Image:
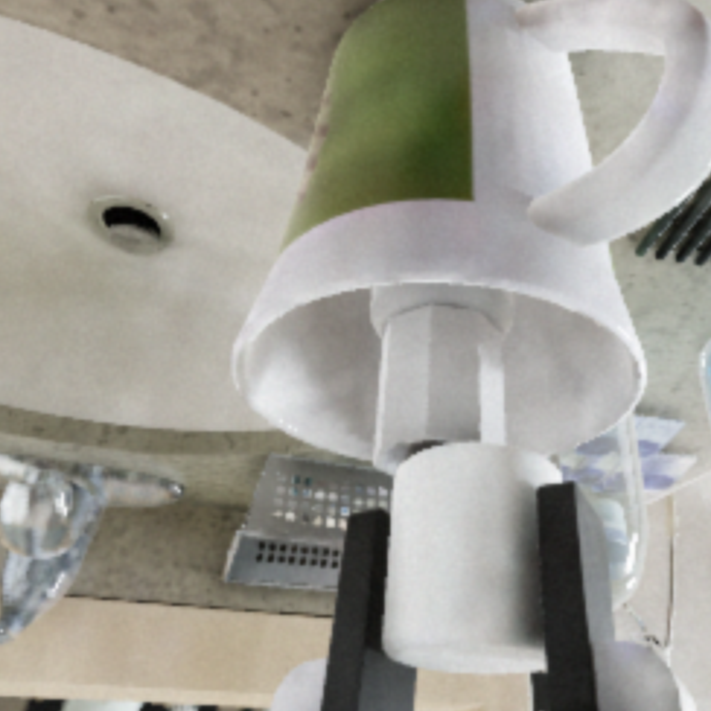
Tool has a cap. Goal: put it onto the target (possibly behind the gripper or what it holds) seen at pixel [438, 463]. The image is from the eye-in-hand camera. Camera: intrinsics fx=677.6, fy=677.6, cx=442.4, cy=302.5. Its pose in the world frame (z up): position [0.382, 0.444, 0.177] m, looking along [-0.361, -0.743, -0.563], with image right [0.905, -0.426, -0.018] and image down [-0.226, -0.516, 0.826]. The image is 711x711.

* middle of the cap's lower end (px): [478, 475]
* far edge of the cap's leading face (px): [476, 504]
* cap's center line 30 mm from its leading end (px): [477, 634]
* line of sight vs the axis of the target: 69°
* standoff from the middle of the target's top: 0.42 cm
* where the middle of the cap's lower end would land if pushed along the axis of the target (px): [477, 455]
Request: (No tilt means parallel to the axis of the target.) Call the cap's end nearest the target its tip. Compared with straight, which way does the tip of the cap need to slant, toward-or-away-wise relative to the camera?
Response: Toward the camera
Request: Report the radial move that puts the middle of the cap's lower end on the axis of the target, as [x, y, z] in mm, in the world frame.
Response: [-9.5, -0.7, 0.0]
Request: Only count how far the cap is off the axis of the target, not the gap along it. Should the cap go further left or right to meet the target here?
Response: left
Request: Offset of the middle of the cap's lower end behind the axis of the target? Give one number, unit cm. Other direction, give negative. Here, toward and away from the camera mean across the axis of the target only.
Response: -0.45
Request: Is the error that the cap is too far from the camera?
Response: No
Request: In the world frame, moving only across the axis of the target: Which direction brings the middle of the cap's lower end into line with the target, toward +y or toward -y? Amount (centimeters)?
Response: -y, 0.07 cm
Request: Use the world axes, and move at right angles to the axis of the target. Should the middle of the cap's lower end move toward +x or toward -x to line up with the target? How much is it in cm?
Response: -x, 0.95 cm
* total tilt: 3°
